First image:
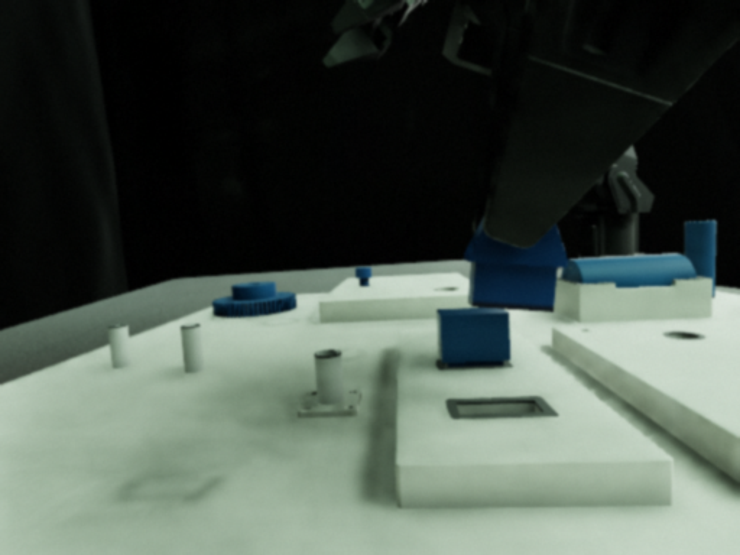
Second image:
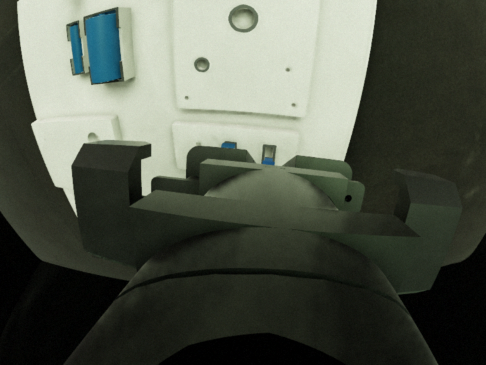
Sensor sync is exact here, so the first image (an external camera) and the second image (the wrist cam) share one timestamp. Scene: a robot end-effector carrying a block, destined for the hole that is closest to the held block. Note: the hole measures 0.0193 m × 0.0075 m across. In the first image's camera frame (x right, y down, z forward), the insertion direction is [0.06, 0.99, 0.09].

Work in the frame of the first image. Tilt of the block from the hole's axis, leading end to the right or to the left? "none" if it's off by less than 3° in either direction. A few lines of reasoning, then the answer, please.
Leading end at (509, 307)
10 mm back along its center line: (512, 264)
If it were straight, that would be at (507, 264)
The difference has a component of 4.7 px to the right
At about 4.52 px/mm, that's 4.7 / 4.52 = 1.0 mm
Its back end leans asin(1.0 / 10) = 6° that way, so its leading end points to the left
Answer: Left
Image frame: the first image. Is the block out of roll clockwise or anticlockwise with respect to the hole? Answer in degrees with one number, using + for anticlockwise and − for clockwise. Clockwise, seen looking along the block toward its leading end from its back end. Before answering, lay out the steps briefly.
Across its leading end, its midline runs from (469, 304) to (548, 309)
Matched to the hole, that would run from (470, 304) to (548, 309)
So it's rolled about 1° clockwise
Answer: -1
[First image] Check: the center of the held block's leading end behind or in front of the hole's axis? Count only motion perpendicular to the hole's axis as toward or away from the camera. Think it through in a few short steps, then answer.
The first image: leading end at (509, 307), hole at (498, 407)
The second image: leading end at (267, 167), hole at (268, 156)
Let g be the gap along the axis, d the offset away from the first image's camera, and s the offset to the right in the first image
s ≈ 3.2 mm
In the first image it looks 22.6 mm out along the axis: 0.93 g + 0.38 d - 0.01 s = 22.6
In the second image it looks -0.5 mm across the axis (right is positive): -0.96 d + 0.28 s = -0.5
Solving: g = 23.7 mm, d = 1.5 mm
Answer: Behind
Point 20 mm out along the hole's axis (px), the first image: (495, 324)
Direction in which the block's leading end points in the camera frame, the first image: [-0.05, 0.99, 0.09]
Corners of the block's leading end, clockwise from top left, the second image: (264, 156), (272, 157), (269, 177), (262, 176)
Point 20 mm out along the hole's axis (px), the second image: (267, 168)
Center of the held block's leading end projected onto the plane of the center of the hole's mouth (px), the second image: (268, 153)
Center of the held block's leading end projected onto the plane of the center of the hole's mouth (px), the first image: (511, 405)
